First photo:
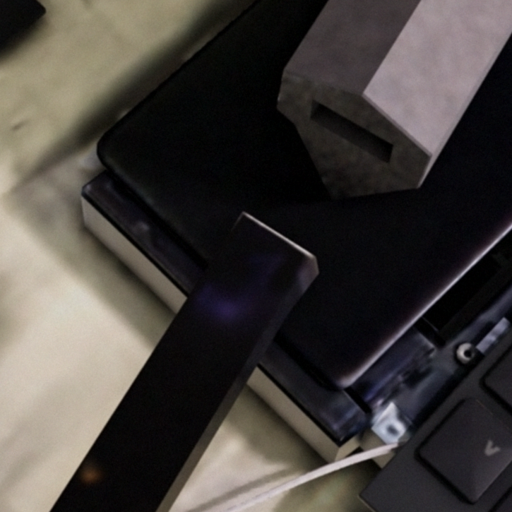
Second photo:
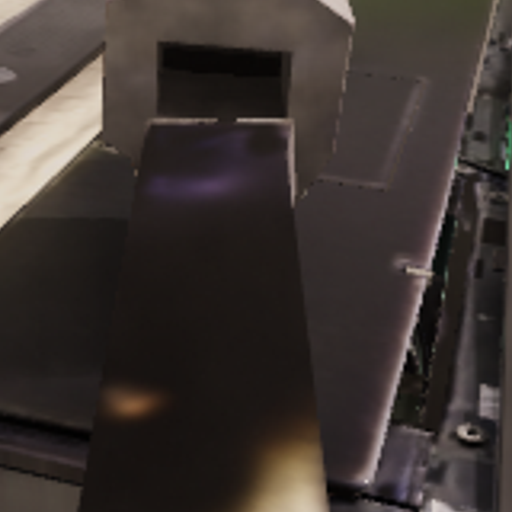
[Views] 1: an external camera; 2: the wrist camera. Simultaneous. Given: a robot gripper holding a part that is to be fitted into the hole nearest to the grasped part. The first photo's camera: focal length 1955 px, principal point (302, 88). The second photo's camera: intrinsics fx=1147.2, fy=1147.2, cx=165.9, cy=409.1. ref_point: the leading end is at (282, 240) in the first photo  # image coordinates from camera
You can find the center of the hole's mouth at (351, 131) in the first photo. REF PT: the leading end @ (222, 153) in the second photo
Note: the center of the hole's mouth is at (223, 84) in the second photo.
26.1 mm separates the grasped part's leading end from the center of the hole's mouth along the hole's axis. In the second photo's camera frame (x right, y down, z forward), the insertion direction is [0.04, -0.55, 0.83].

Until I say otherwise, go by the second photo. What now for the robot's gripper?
Twist the part 7.0 degrees clockwise, as seen from its tail end. Then guide it straight in.
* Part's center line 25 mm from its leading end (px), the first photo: (212, 350)
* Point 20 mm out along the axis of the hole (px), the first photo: (299, 215)
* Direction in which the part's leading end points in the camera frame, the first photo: [0.51, -0.79, 0.34]
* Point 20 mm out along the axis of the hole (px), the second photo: (223, 137)
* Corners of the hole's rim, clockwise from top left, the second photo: (157, 41), (295, 52), (285, 125), (153, 115)
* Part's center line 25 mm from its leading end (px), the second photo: (218, 253)
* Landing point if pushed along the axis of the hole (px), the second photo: (222, 82)
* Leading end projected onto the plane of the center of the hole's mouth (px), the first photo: (350, 130)
